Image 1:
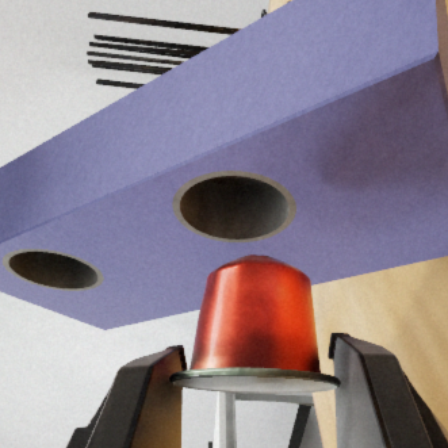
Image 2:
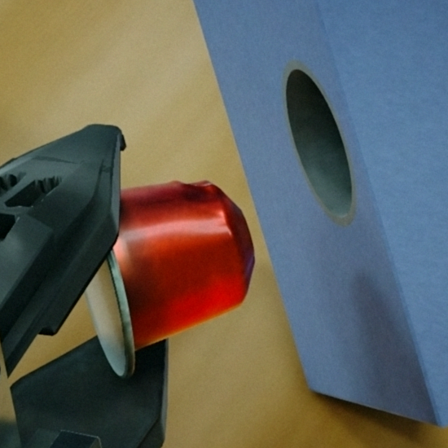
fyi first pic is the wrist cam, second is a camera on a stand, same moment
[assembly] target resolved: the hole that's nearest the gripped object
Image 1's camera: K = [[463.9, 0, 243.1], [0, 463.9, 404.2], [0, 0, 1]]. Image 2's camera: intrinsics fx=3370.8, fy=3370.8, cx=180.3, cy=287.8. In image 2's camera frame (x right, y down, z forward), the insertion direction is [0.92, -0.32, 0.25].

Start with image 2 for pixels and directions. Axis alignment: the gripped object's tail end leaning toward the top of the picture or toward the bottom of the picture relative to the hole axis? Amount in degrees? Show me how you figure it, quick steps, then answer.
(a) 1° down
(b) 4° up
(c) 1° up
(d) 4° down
Leading end at [245, 237]
20 mm back along its center line: [135, 265]
If it were straight, that would be at [140, 273]
The difference has a component of 8.3 px toward the top of the picture
At about 5.77 px/mm, that's 8.3 / 5.77 = 1.4 mm
Its tail end leans asin(1.4 / 20) = 4° that way, so its leading end points toward the bottom of the picture
So: b

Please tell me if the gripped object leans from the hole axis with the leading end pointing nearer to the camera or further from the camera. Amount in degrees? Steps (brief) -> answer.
If it were straight, the gripped object would be seen about 74° from end-on
It's seen about 79° from end-on
Its tail end leans 79 - 74 = 5° further from the camera, so its leading end points nearer to the camera
So: Nearer, 5°

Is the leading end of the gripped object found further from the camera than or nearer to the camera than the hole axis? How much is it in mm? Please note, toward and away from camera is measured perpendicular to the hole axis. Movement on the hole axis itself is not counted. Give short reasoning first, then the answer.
Image 2: leading end at [245, 237], hole at [318, 143]
Image 1: leading end at [257, 264], hole at [234, 211]
Let g be the gap along the axis, d the offset away from image 2's camera, and s the offset downward in image 2
s ≈ 11.5 mm
In image 2 it looks 17.3 mm out along the axis: 0.95 g + 0.3 d = 17.3
In image 1 it looks 5.5 mm across the axis (right is positive): 0.65 d + 0.76 s = 5.5
Solving: g = 19.8 mm, d = -5.0 mm
So: Nearer, 5.0 mm
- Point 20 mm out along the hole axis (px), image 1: [232, 285]
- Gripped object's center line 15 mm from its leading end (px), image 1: [256, 330]
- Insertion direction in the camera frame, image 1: [0.02, -0.99, 0.16]
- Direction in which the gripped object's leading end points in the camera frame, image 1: [0.03, -1.00, 0.06]
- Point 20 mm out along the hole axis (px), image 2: [215, 178]
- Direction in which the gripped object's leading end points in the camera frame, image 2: [0.95, -0.25, 0.17]
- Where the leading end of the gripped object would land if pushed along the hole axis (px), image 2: [347, 202]
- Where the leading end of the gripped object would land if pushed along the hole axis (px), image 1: [259, 184]
